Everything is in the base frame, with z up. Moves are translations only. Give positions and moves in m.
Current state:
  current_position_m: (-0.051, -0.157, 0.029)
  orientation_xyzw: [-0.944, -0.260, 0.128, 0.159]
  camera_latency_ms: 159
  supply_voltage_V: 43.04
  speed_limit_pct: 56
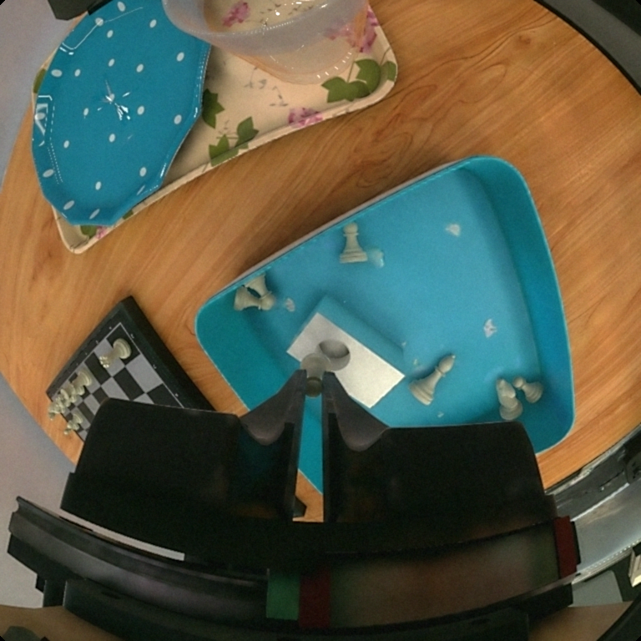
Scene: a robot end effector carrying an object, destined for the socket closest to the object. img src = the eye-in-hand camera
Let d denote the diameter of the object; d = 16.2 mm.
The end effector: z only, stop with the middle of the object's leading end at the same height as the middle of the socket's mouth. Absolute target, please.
(-0.051, -0.157, 0.010)

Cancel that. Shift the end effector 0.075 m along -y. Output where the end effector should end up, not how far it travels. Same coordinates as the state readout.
(-0.051, -0.232, 0.029)
